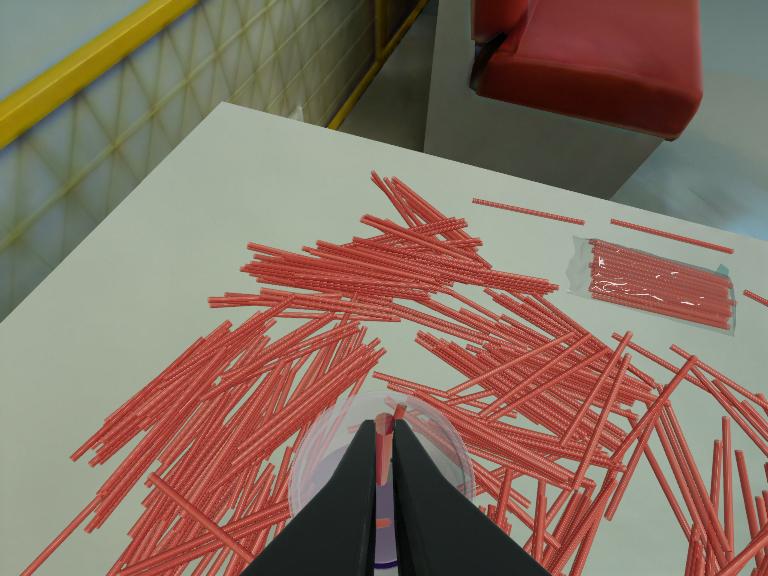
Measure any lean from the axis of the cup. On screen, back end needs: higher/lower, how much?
Higher, 3°
